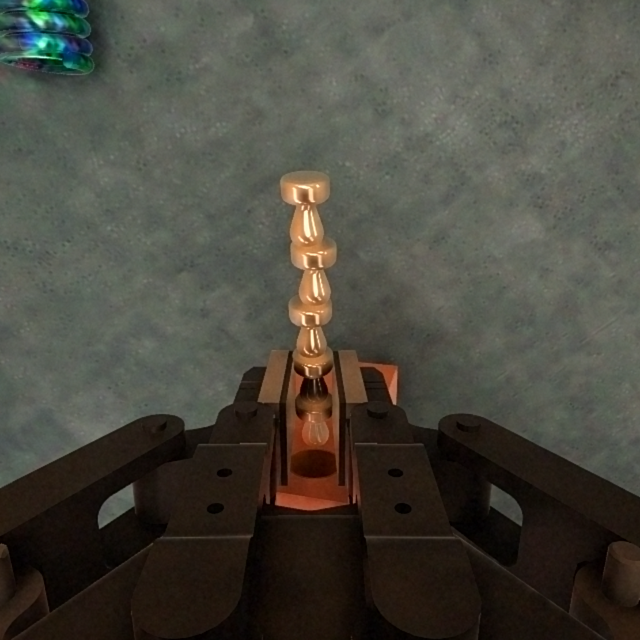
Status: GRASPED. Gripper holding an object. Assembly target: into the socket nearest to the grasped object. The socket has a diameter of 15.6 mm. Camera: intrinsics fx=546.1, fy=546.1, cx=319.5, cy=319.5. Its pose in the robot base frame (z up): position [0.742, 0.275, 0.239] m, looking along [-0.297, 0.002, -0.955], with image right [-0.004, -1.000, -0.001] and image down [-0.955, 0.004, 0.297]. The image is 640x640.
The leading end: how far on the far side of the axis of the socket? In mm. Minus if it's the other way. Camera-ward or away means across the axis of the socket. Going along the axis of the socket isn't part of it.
+4

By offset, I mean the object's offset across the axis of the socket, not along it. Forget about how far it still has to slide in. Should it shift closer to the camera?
Yes

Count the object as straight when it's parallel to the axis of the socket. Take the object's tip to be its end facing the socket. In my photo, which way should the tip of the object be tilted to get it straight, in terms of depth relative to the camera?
Toward the camera

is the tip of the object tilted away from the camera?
yes

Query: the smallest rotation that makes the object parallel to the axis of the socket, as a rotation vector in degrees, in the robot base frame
[0, 14, -1]
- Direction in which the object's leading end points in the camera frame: [0.02, 0.85, 0.52]

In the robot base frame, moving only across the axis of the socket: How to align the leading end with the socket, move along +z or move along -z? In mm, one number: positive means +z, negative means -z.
+4

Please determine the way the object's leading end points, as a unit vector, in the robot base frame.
[-0.97, -0.02, -0.25]
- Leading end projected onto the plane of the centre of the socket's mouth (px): [315, 456]

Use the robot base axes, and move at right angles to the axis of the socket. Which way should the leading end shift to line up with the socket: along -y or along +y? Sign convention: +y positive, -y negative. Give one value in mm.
0
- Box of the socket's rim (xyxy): [289, 449, 340, 477]

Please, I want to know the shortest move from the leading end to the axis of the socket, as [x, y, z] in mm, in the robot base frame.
[0.0, 0.3, 3.6]
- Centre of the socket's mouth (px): [314, 463]
